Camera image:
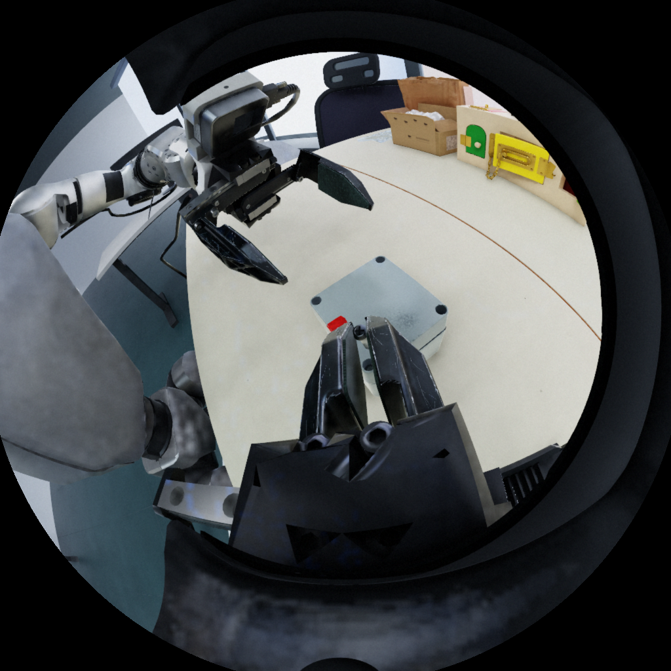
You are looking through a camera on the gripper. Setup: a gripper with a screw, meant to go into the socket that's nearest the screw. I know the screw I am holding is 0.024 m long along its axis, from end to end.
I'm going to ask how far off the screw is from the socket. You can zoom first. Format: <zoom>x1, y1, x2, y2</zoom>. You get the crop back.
<zoom>330, 300, 430, 400</zoom>
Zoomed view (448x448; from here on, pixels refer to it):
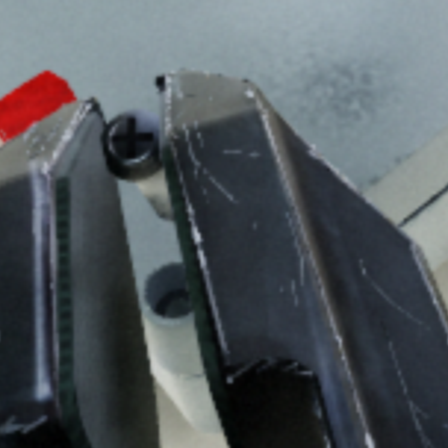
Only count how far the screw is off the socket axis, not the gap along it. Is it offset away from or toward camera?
Toward
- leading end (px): (174, 206)
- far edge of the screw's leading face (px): (168, 190)
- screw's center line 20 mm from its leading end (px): (139, 151)
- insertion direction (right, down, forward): [0.24, 0.49, 0.84]
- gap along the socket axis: 26 mm
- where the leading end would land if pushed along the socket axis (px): (195, 290)
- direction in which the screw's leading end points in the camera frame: [0.30, 0.32, 0.90]
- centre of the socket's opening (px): (173, 289)
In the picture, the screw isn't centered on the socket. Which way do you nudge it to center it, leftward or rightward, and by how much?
Leftward, 3 mm
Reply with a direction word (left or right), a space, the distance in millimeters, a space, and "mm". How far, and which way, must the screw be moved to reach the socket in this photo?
left 3 mm
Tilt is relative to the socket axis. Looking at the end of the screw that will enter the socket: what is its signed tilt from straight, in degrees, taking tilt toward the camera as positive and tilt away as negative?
-9°
